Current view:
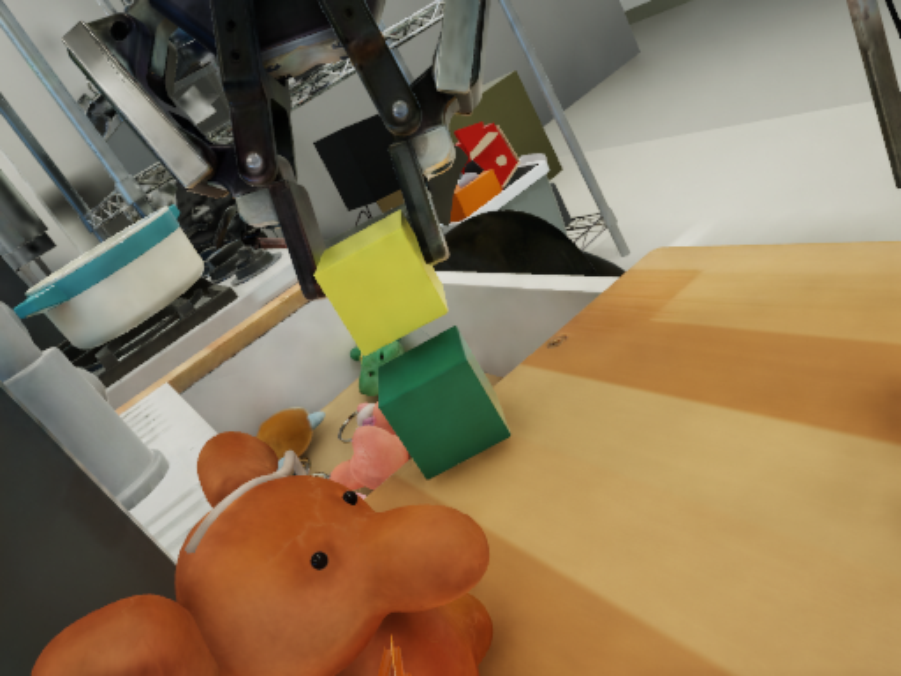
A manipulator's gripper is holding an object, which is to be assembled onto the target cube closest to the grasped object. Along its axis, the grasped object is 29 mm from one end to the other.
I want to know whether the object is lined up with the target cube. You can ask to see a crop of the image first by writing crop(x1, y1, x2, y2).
crop(280, 210, 580, 510)
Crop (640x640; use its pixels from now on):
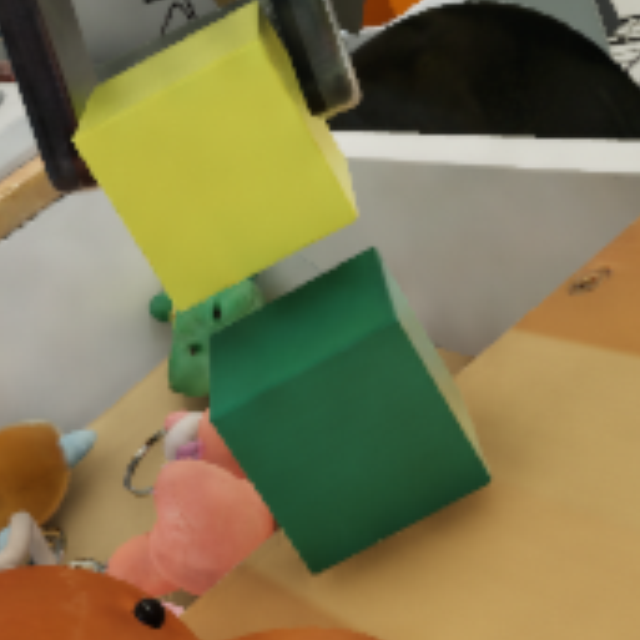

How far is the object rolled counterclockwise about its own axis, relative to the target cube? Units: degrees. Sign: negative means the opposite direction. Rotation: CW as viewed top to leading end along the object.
-1

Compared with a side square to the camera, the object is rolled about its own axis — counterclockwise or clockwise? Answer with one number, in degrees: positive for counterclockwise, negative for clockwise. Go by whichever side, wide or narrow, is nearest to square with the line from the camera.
-9

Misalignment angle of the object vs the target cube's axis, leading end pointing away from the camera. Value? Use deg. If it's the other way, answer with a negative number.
-1

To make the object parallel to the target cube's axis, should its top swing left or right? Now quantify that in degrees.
Left, 1°

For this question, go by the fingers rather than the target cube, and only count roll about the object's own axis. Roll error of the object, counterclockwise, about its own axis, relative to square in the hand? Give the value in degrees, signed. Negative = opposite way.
2

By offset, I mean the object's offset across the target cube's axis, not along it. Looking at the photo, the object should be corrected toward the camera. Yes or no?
Yes

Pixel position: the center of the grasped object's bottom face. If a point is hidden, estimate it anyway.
(268, 234)

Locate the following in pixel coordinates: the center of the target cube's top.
(295, 327)

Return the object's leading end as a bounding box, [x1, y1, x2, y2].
[179, 162, 360, 314]

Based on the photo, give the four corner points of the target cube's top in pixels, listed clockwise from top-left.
(205, 335), (374, 242), (397, 317), (206, 421)

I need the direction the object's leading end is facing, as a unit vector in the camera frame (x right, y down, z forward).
[0.46, 0.82, 0.34]

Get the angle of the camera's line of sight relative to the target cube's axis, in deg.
69°

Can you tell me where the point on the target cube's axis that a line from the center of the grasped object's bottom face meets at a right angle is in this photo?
(266, 279)

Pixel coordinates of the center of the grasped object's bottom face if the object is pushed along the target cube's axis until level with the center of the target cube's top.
(295, 278)
